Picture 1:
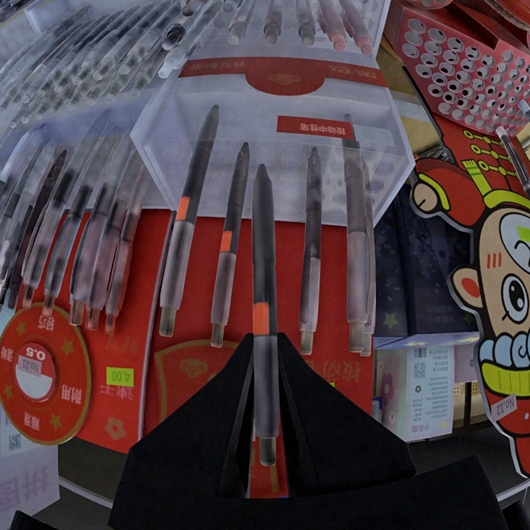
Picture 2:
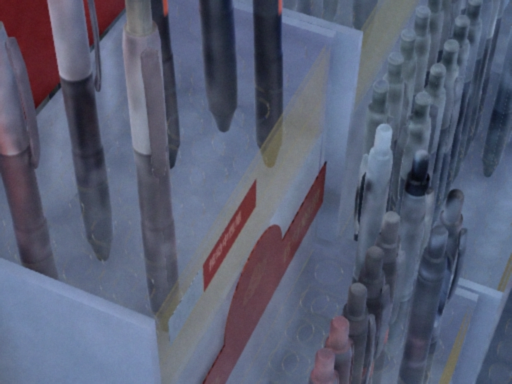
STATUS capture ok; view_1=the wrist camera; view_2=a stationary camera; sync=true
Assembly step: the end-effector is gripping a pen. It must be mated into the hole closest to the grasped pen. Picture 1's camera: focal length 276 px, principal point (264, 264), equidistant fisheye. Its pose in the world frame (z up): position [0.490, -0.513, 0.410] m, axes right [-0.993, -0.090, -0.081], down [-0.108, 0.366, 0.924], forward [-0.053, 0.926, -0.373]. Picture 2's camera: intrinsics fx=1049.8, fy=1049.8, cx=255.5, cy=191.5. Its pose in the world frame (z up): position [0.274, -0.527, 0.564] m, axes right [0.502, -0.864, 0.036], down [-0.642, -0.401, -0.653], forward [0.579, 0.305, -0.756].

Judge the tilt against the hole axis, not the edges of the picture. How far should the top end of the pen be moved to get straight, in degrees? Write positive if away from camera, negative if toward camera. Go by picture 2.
+5°
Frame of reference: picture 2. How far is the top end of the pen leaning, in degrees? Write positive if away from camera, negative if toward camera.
-5°
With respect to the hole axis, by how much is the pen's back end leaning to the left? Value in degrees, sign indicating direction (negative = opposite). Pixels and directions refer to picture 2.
3
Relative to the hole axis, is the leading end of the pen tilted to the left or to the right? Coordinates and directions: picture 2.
Right
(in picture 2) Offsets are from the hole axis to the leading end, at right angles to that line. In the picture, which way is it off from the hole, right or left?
left
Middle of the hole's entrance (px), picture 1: (261, 156)
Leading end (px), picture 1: (261, 164)
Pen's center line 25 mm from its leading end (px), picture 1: (262, 202)
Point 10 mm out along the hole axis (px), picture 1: (260, 169)
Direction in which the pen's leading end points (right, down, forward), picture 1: [-0.02, -0.93, 0.37]
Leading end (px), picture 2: (224, 129)
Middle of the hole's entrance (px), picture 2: (230, 139)
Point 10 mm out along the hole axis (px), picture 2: (231, 119)
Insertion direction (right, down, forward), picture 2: [-0.04, 0.65, 0.76]
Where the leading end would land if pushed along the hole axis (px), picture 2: (223, 138)
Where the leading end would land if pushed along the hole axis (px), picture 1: (262, 159)
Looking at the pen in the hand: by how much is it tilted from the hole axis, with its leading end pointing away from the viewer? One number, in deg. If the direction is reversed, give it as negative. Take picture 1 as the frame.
0
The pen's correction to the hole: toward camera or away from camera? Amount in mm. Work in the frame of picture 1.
Toward camera, 2.4 mm.
